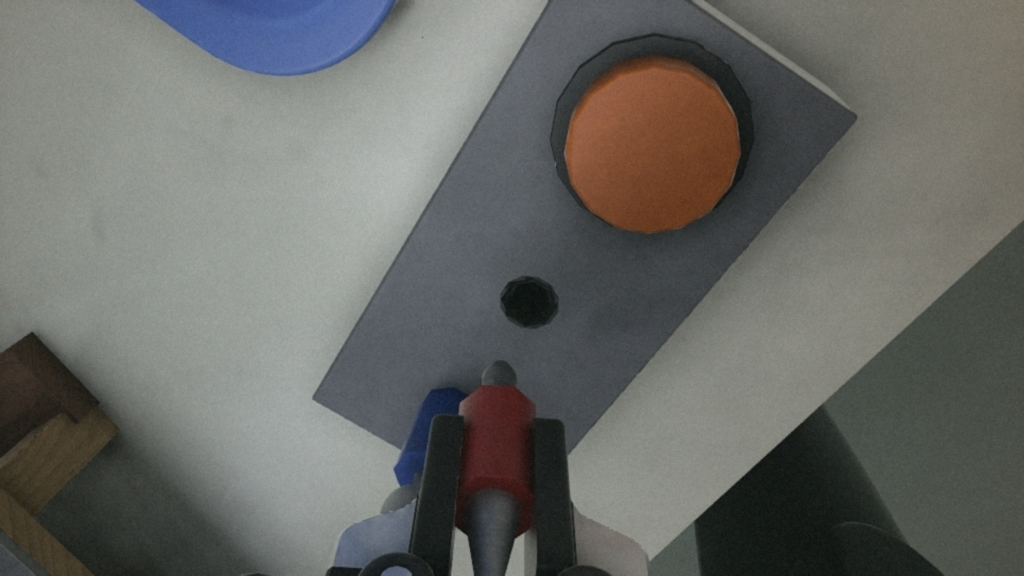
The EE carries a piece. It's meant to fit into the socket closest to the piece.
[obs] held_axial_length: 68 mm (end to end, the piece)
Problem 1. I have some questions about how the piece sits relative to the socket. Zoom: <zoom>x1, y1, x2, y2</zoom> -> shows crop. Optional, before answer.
<zoom>390, 270, 610, 490</zoom>
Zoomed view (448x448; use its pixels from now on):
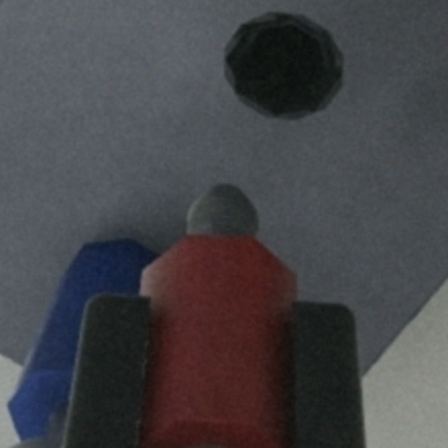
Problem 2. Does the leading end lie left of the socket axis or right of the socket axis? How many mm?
left, 2.5 mm
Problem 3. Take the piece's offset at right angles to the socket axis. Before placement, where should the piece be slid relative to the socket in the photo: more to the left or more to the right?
It should be slid more to the right.
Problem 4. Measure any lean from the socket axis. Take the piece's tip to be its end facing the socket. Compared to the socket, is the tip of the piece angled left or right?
Left.
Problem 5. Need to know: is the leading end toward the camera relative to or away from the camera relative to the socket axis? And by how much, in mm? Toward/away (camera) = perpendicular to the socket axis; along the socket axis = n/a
away, 6.3 mm
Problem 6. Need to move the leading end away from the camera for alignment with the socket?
no
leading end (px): (224, 200)
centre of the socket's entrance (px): (283, 66)
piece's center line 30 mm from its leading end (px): (215, 372)
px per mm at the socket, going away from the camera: 7.0
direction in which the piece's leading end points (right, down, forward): [0.02, -0.47, 0.88]
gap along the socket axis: 23.1 mm
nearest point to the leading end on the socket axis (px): (258, 161)
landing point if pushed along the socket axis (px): (252, 103)
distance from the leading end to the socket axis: 6.8 mm
